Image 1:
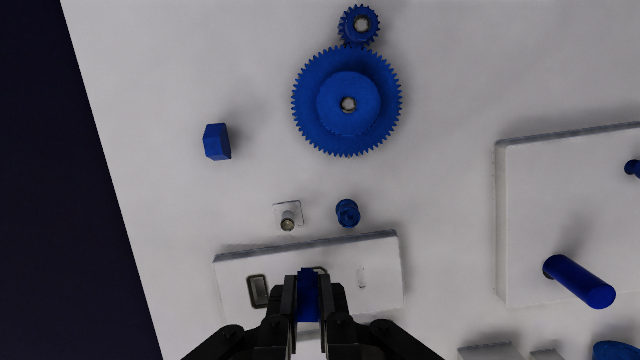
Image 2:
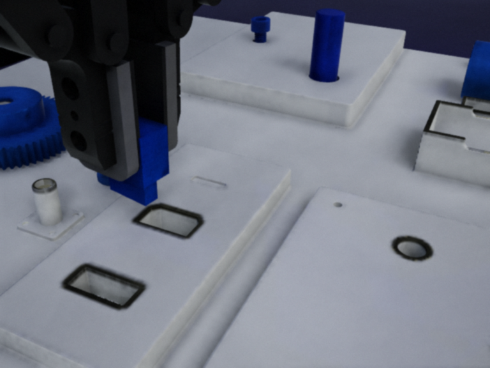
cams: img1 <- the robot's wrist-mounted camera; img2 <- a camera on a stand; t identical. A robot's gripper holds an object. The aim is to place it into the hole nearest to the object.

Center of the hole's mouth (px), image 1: [317, 283]
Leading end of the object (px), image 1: [307, 280]
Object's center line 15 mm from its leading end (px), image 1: [307, 294]
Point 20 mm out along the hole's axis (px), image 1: [318, 301]
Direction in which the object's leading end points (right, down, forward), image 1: [-0.05, -0.25, 0.97]
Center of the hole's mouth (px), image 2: [170, 219]
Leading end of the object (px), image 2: [135, 192]
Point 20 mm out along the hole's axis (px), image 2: [167, 170]
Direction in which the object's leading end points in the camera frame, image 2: [-0.03, 0.85, 0.52]
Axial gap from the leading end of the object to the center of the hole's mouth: 11 mm
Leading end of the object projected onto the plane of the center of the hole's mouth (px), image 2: [138, 219]
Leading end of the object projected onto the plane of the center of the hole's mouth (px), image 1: [306, 270]
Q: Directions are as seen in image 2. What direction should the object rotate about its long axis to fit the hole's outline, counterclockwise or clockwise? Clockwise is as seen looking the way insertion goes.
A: Counterclockwise
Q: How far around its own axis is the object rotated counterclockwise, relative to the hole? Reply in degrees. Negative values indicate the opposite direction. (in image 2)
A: -10
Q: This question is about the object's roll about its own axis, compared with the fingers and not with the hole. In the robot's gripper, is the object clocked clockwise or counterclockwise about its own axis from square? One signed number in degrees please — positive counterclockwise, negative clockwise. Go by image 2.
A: -3
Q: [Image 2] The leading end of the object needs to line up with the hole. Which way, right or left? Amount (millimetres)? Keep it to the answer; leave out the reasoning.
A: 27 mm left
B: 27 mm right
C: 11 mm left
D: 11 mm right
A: D
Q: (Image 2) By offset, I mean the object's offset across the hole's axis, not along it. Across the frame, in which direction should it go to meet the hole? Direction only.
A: right
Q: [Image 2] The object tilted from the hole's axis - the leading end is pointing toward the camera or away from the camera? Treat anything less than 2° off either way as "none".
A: none
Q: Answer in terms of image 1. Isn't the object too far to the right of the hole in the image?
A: No
